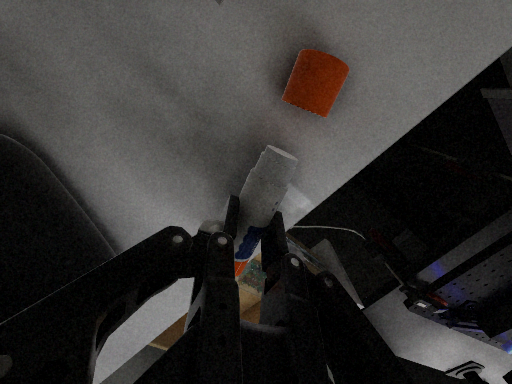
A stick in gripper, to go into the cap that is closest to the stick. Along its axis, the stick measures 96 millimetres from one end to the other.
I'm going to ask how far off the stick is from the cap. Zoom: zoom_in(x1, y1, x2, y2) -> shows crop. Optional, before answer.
zoom_in(180, 70, 390, 280)
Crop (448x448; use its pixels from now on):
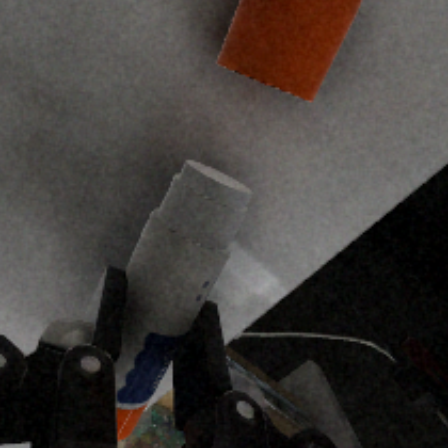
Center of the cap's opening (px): (263, 83)
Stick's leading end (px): (219, 176)
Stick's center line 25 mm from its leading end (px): (182, 250)
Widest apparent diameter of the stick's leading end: 74 px
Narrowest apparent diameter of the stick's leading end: 10 px
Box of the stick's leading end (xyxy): [186, 160, 252, 193]
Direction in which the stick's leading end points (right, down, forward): [0.41, -0.84, -0.36]
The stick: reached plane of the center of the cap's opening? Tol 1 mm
No
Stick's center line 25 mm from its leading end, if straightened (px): (187, 250)
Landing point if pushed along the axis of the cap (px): (260, 81)
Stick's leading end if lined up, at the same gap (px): (223, 175)
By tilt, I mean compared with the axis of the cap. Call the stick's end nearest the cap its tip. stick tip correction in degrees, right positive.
-3
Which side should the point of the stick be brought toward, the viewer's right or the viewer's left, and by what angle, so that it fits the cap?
The viewer's left, 3°
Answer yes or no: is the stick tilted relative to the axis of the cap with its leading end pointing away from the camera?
Yes
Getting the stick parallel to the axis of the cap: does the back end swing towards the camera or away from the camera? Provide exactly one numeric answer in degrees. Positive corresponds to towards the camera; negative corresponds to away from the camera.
-5
